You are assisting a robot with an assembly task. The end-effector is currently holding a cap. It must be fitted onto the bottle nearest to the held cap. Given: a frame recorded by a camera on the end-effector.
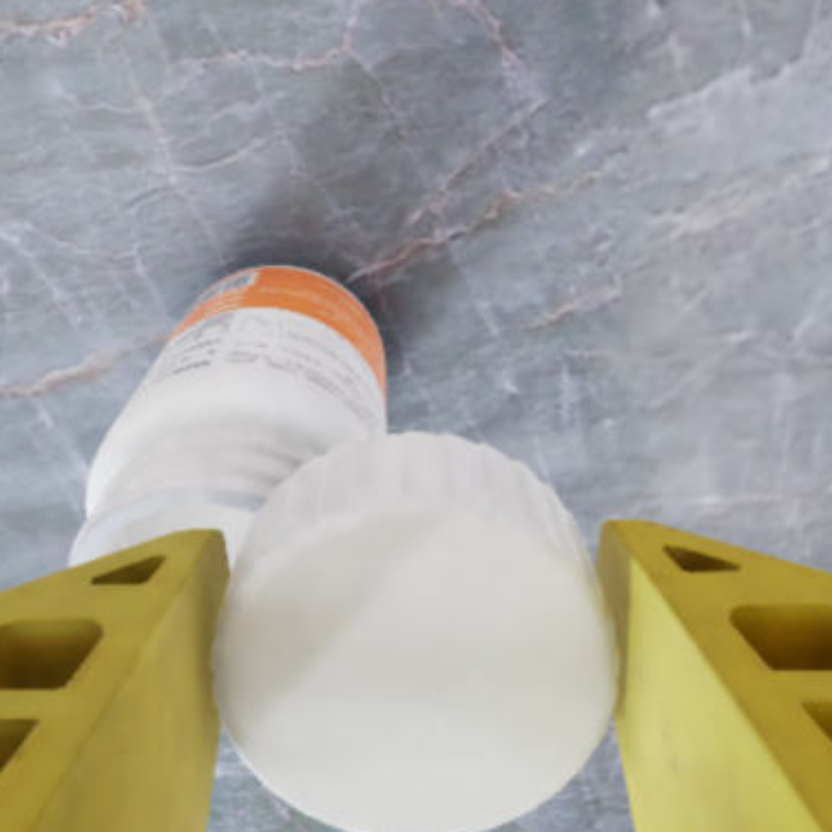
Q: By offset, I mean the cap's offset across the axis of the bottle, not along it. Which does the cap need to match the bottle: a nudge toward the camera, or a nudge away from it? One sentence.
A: It needs a nudge away from the camera.
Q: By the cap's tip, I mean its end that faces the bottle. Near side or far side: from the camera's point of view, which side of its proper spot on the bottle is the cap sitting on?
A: Near side
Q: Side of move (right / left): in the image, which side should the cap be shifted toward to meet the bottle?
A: Left
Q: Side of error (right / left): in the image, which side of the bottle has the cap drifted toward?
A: Right
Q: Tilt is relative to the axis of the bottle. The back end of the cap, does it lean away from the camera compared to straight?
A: No
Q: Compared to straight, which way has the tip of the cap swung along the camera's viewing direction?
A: Away from the camera
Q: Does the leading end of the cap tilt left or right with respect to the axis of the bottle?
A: Right
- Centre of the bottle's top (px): (208, 615)
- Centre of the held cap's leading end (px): (412, 595)
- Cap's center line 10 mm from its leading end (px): (414, 652)
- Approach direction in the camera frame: [-0.02, -0.34, 0.94]
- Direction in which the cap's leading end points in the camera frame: [0.01, -0.28, 0.96]
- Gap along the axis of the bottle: 3.2 mm
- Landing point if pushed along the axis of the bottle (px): (411, 577)
